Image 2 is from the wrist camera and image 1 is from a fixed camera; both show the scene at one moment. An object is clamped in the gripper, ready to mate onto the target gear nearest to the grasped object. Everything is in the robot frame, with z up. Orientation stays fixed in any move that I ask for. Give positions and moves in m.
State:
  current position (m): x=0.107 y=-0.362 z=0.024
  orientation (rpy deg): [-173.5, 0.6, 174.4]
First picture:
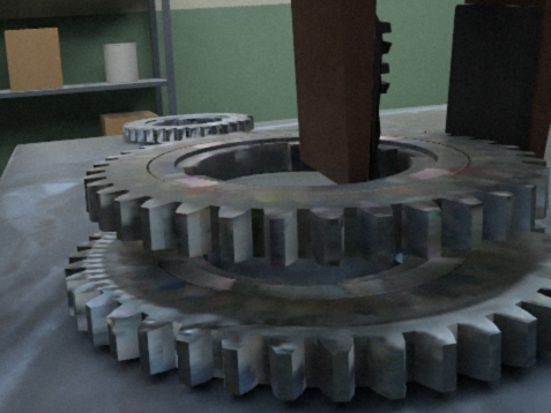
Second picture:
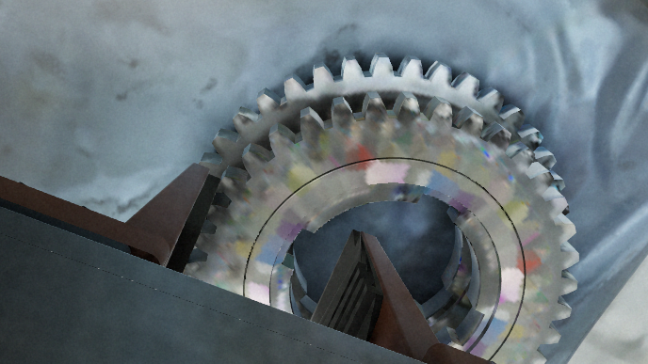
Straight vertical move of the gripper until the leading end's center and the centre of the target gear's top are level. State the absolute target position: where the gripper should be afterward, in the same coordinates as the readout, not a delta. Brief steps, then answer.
Now at x=0.107 y=-0.362 z=0.024
Move by x=0.000 y=0.000 z=-0.009
x: 0.107 + 0.000 = 0.107
y: -0.362 + 0.000 = -0.362
z: 0.024 - 0.009 = 0.015
Answer: x=0.107 y=-0.362 z=0.015
